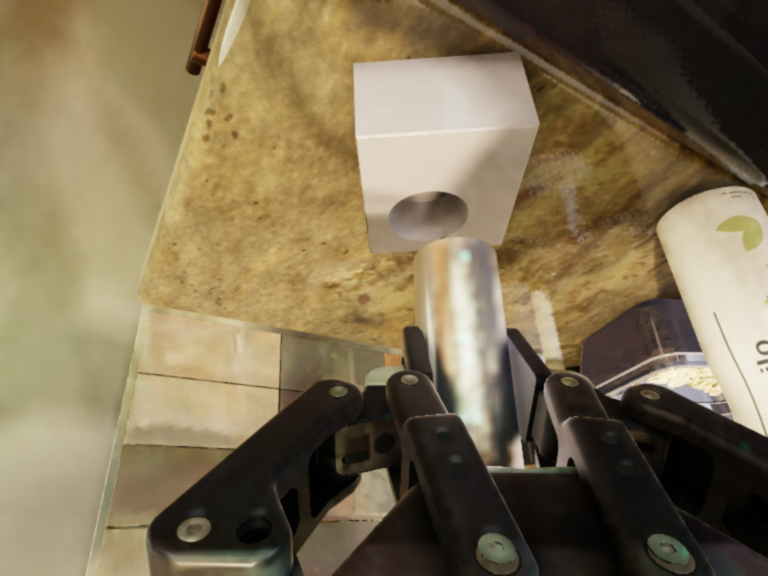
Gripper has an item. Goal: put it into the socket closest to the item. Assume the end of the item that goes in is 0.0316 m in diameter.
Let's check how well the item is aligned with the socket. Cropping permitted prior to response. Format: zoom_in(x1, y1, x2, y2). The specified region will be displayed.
zoom_in(230, 60, 700, 530)
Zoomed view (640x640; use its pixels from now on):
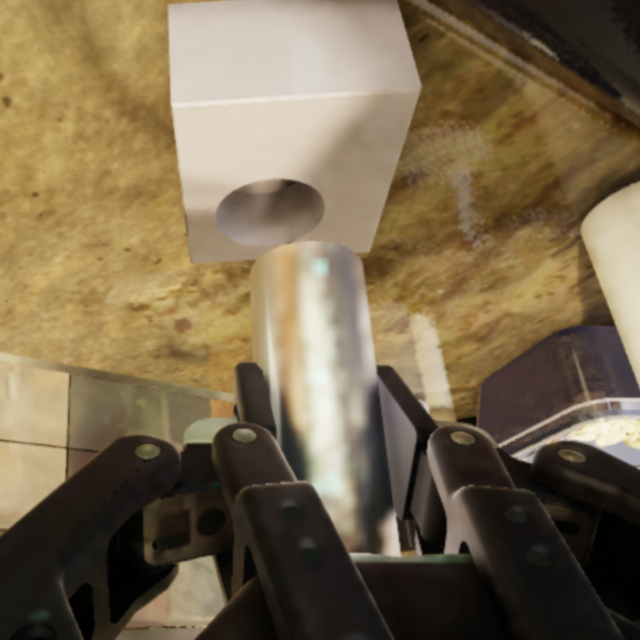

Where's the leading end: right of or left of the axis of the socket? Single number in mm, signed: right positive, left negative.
+8.5

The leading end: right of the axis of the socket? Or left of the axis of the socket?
Right

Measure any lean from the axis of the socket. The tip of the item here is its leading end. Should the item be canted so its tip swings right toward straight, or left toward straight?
Left

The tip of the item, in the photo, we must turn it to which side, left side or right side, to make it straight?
left

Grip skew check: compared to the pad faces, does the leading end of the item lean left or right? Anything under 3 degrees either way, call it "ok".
ok

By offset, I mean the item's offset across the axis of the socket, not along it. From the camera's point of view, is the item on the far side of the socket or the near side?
The near side

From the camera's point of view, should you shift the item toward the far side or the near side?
The far side

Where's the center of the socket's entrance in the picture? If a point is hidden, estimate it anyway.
(269, 214)

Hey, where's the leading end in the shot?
(305, 271)

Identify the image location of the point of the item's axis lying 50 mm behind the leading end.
(319, 446)

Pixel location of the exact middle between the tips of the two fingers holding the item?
(310, 398)

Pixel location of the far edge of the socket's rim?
(274, 245)

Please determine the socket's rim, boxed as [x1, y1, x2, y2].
[215, 178, 324, 246]

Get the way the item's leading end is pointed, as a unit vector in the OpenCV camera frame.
[0.00, -0.88, 0.47]

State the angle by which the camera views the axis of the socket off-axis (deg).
54 degrees

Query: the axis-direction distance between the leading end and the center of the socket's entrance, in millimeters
32.4 mm

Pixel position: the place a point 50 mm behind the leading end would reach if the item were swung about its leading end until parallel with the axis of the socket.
(330, 445)

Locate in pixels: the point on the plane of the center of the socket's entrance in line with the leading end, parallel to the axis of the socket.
(292, 180)

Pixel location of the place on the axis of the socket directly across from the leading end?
(279, 301)
